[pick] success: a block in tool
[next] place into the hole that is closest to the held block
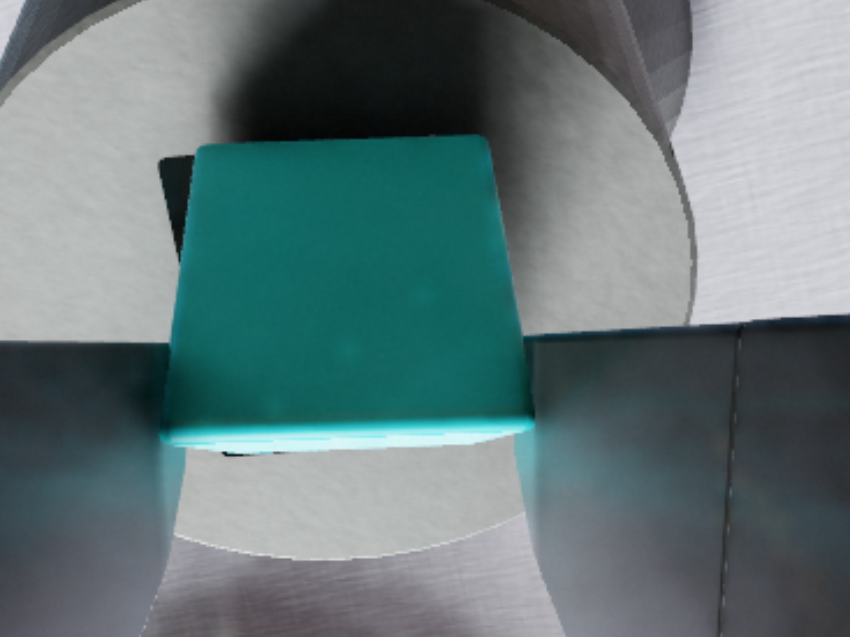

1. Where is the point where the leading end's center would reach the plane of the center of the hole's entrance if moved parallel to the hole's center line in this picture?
(349, 281)
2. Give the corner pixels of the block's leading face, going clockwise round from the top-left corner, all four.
(194, 139), (488, 130), (478, 433), (231, 443)
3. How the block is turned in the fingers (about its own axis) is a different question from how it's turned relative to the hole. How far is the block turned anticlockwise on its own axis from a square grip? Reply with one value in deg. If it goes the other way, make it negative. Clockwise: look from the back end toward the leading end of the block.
0.7
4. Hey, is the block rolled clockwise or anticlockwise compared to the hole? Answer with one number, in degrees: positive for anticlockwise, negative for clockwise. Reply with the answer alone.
-3.9
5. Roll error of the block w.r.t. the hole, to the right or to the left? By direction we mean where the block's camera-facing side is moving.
Right
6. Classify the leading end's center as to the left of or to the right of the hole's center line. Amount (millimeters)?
Right, 2.7 mm
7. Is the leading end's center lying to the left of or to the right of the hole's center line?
Right
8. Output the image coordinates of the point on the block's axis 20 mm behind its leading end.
(352, 431)
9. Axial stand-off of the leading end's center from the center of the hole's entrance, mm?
3.2 mm
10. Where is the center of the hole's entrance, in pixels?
(323, 309)
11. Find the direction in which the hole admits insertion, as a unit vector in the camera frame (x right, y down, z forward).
[-0.03, -0.61, 0.79]
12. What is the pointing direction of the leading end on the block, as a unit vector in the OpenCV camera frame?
[-0.05, -0.62, 0.79]
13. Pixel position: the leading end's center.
(349, 299)
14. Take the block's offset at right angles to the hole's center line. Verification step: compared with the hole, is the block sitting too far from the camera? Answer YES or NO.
NO
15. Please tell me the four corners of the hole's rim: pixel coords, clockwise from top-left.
(155, 157), (444, 134), (466, 438), (221, 457)
